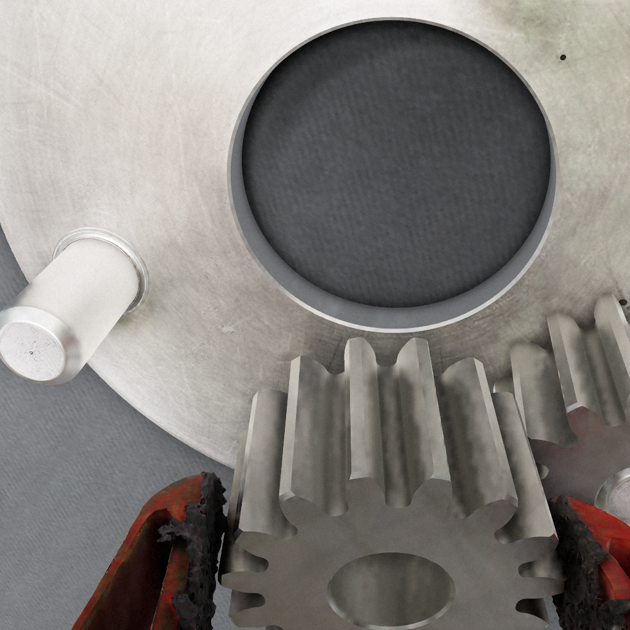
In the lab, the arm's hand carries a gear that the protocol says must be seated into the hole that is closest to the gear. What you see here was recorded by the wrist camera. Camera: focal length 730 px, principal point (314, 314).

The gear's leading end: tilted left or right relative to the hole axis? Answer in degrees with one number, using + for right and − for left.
-7.8

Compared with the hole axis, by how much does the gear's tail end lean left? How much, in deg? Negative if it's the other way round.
-7.8

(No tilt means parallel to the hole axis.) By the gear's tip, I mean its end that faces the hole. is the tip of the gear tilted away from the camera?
no

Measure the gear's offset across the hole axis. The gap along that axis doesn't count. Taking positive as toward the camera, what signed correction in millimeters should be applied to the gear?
+31 mm

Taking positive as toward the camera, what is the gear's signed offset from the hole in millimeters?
-31 mm

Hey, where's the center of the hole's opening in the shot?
(387, 192)

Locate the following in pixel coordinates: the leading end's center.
(381, 447)

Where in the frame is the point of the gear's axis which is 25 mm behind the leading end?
(390, 592)

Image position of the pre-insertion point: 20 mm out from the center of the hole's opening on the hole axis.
(375, 248)

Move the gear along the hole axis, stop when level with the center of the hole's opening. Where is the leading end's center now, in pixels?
(392, 360)

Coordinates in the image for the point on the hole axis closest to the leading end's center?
(373, 260)

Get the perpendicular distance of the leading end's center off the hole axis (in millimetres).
32 mm

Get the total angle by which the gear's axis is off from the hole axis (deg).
8.2°
